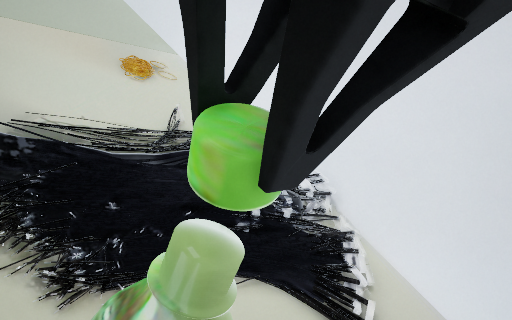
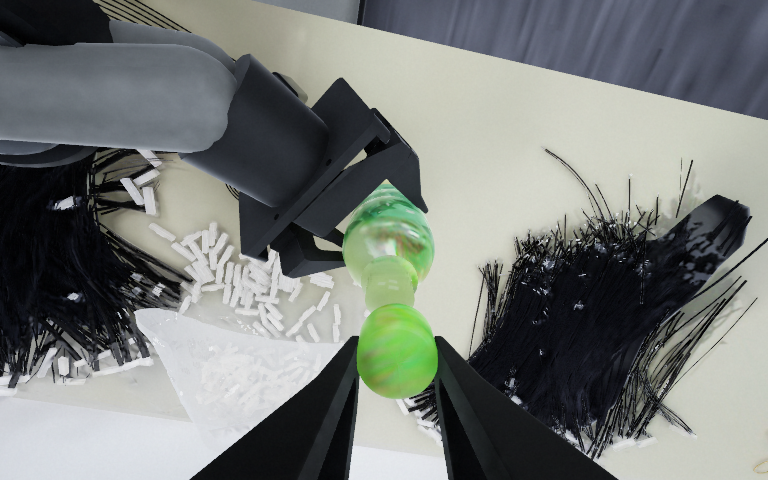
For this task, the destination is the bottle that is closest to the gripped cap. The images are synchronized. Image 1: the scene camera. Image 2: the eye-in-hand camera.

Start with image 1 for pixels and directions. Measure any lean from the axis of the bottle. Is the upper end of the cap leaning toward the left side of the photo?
Yes
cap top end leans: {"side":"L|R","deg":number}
{"side":"L","deg":9}
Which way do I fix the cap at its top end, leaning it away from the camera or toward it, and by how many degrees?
Away from the camera, 12°
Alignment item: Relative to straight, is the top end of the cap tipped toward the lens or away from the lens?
The top end is tipped 12° toward the lens.
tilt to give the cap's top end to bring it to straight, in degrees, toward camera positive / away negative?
-12°
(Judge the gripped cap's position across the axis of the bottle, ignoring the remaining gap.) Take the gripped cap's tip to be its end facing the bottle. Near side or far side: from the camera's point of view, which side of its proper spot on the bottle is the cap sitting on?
Far side
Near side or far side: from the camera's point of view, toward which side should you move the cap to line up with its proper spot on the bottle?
Near side
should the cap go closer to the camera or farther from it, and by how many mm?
closer to the camera, 4 mm
